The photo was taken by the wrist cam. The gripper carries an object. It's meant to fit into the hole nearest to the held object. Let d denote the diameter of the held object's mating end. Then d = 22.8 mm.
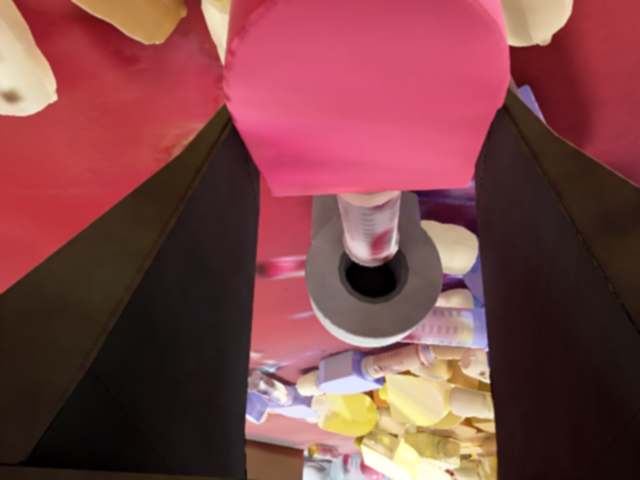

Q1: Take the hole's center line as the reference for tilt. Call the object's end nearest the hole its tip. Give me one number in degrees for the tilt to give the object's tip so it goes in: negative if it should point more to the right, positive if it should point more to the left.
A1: +5°
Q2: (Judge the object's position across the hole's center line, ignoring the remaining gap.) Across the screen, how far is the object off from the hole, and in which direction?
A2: 4 mm to the left
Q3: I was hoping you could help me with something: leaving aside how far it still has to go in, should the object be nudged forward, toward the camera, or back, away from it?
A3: forward
